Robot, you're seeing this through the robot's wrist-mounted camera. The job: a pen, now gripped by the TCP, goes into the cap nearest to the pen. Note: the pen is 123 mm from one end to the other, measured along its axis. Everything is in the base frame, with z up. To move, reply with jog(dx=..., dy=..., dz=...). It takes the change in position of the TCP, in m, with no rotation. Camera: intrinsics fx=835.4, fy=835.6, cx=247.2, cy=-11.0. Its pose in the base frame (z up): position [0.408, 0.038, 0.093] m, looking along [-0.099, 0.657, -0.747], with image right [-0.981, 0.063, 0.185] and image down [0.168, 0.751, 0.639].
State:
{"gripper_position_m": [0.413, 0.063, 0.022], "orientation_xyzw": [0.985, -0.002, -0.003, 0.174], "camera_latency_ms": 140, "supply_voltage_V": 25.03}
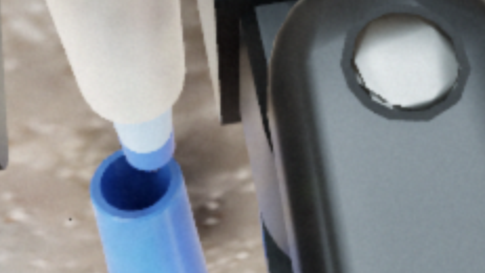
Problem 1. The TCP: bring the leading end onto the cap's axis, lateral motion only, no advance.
jog(dx=0.003, dy=0.000, dz=0.000)
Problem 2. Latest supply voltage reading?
25.03 V
